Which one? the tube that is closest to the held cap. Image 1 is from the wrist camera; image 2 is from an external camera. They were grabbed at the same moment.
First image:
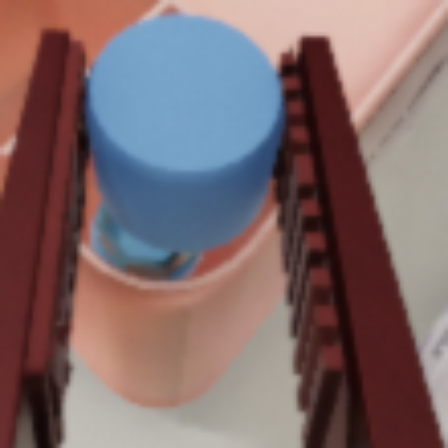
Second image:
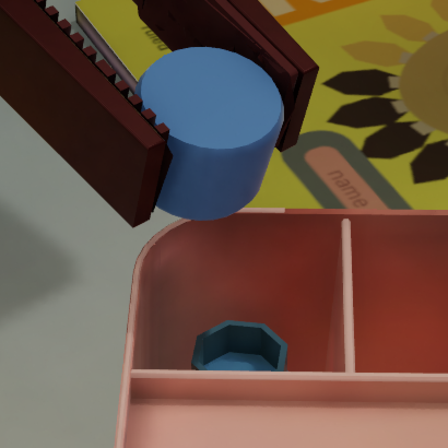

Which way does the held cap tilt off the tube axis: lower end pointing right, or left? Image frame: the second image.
left
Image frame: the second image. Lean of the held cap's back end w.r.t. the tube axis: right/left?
right
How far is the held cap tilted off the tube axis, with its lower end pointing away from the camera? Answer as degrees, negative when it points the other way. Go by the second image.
+9
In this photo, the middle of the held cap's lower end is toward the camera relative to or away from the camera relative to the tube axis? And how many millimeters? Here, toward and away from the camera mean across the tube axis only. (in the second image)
away, 4 mm
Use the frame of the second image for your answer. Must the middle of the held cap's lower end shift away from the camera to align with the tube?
no
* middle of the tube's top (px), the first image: (149, 212)
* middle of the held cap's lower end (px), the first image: (180, 175)
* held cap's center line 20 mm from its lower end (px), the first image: (184, 90)
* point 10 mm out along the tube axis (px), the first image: (150, 194)
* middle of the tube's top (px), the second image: (239, 353)
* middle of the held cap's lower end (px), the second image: (195, 173)
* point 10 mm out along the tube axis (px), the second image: (240, 318)
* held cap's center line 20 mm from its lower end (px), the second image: (210, 100)
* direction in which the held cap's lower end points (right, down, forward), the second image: [-0.12, 0.60, 0.79]
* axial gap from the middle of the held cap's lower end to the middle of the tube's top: 45 mm
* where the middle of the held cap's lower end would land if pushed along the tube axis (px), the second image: (196, 338)
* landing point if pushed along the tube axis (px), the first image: (170, 264)
